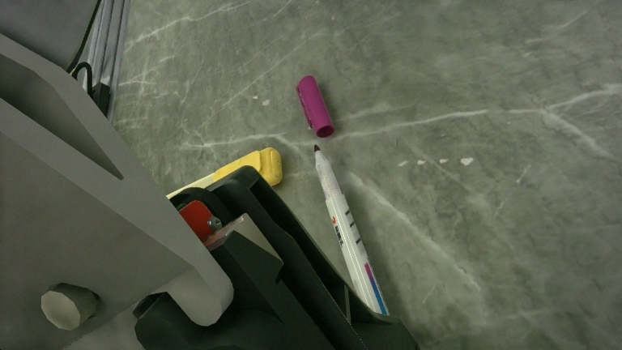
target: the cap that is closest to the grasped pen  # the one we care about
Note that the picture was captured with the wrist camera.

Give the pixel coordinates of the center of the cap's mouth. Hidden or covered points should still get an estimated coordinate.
[325, 131]
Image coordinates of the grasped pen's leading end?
[315, 144]
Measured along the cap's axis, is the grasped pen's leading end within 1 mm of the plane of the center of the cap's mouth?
No
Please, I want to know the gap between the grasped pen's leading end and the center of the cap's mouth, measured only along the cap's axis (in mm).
8.1 mm
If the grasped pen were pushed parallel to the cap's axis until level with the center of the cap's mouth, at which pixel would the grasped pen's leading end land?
[311, 133]
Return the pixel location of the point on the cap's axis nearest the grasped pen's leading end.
[329, 142]
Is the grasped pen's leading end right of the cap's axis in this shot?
No
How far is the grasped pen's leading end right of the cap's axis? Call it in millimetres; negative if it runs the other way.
-7.8
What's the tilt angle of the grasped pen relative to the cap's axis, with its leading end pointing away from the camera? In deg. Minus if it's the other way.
-1
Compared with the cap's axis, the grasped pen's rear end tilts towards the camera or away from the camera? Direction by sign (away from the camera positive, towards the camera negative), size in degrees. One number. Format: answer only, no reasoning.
1
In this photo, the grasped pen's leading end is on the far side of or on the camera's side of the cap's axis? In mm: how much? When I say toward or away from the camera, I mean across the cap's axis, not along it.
Camera's side, 3.0 mm
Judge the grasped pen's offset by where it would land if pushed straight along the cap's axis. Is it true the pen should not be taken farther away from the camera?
No
